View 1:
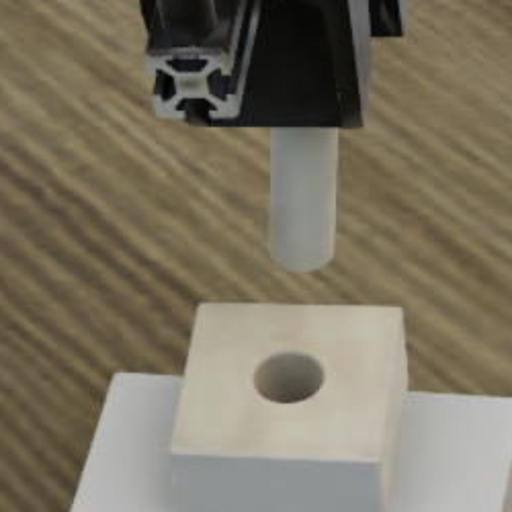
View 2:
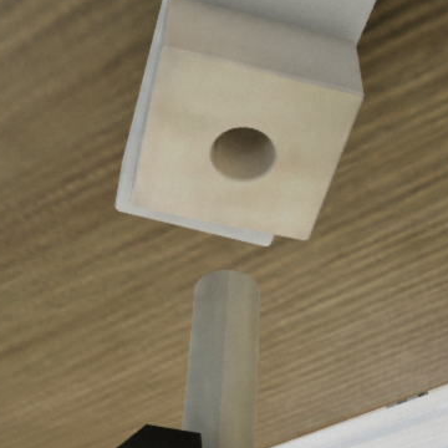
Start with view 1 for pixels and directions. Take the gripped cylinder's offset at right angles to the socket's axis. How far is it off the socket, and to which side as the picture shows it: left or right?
3.5 mm to the right
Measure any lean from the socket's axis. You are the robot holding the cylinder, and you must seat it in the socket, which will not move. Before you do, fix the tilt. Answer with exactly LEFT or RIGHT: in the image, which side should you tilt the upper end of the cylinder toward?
LEFT
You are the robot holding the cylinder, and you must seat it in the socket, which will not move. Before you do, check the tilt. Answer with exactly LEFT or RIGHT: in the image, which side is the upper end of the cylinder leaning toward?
RIGHT
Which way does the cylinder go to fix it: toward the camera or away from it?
Away from the camera, 1.7 mm.
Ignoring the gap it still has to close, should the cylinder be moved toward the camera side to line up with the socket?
No
